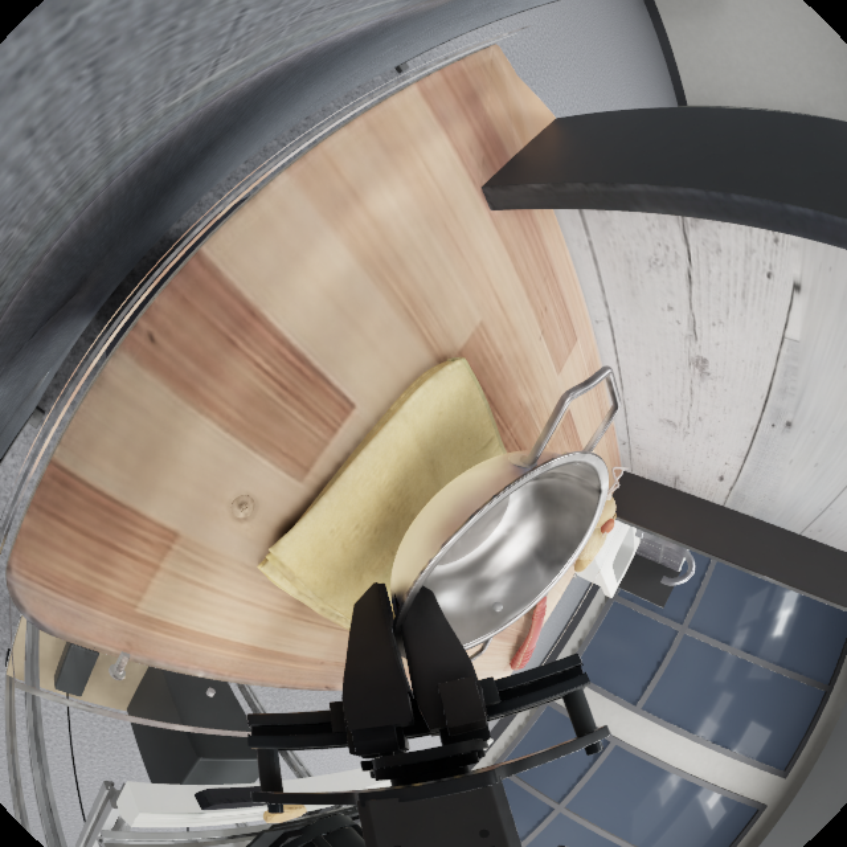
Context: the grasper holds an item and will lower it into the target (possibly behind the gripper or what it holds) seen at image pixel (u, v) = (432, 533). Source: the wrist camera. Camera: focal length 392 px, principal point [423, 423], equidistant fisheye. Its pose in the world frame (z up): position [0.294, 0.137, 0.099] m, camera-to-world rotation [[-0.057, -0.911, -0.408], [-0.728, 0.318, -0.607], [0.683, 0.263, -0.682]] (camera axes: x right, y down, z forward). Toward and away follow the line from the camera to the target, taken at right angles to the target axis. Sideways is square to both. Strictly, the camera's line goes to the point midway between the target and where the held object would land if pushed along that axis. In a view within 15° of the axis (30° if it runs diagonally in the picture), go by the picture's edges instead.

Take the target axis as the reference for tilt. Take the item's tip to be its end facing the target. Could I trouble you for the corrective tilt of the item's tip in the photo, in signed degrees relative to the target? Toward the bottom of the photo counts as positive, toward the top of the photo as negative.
+15°

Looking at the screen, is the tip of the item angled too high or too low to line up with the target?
Too high

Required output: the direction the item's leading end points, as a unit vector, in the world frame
[0.17, -0.19, -0.97]

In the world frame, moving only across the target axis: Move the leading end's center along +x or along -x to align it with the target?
-x

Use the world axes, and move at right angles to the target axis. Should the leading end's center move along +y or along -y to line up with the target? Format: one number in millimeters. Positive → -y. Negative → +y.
-7.9

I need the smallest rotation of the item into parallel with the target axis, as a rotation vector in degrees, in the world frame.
[11, 10, 0]

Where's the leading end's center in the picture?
[464, 522]

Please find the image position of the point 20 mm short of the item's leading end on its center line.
[497, 555]

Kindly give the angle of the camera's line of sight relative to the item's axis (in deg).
59 deg

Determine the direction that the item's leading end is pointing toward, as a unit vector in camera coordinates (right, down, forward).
[-0.53, -0.47, 0.71]

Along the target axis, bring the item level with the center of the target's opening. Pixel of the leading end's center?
[446, 511]

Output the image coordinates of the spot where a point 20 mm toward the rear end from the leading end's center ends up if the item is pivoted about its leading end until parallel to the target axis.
[505, 544]
